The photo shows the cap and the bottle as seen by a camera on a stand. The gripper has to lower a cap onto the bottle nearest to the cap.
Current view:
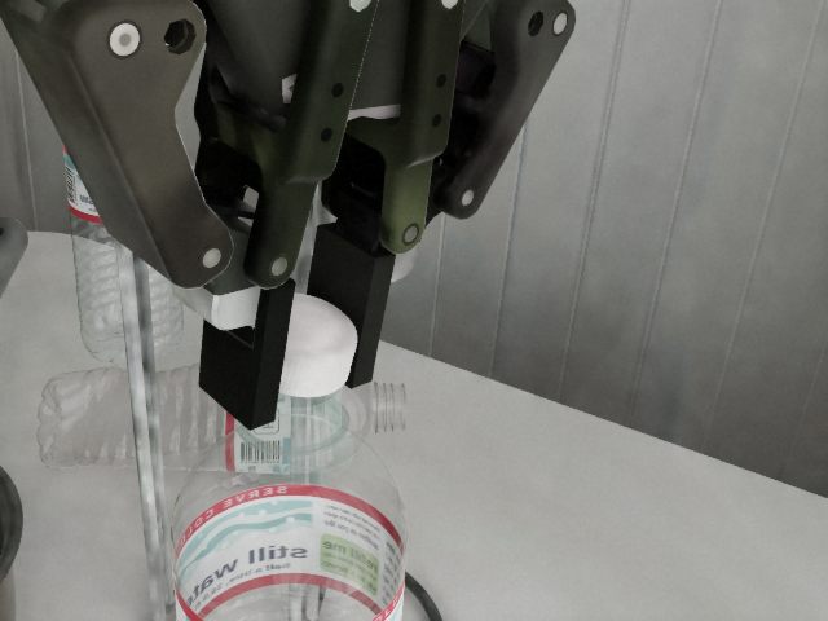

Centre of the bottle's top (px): (293, 418)
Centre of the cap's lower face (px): (294, 359)
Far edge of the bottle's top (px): (293, 387)
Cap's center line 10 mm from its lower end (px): (303, 327)
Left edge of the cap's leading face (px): (239, 350)
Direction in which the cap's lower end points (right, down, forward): [-0.28, 0.79, 0.54]
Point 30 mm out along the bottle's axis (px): (295, 312)
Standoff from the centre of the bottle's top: 14.5 mm
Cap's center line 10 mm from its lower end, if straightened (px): (295, 324)
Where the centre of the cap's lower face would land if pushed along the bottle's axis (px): (293, 409)

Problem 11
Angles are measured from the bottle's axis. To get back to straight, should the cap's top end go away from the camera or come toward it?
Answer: Away

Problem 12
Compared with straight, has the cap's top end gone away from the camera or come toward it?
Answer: Toward

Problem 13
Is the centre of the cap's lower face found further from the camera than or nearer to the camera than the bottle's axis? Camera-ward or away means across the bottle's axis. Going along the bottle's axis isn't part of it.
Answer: Further

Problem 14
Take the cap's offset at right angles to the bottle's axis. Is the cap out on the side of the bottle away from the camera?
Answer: Yes

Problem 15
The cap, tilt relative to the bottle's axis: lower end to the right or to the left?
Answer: Left
